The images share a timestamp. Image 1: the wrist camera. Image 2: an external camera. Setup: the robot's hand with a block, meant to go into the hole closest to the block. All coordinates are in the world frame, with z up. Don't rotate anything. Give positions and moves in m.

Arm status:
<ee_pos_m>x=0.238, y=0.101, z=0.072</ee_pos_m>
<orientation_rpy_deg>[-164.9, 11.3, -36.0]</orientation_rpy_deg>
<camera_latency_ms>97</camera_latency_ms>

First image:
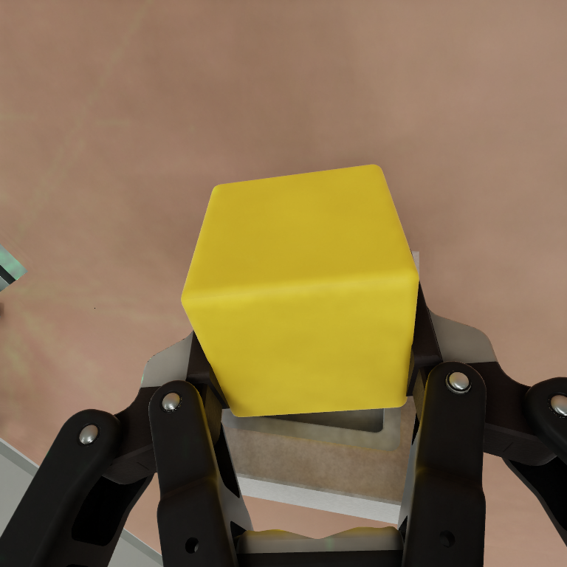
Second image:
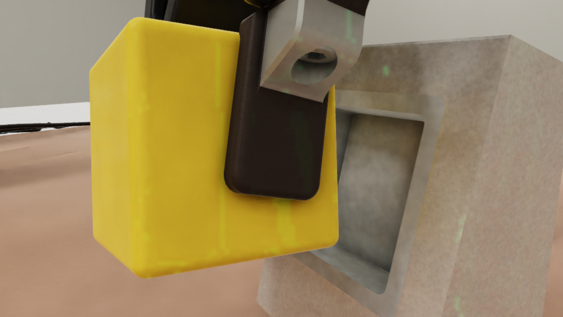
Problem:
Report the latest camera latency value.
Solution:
97 ms
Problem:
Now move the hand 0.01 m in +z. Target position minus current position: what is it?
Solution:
x=0.000, y=0.000, z=0.010
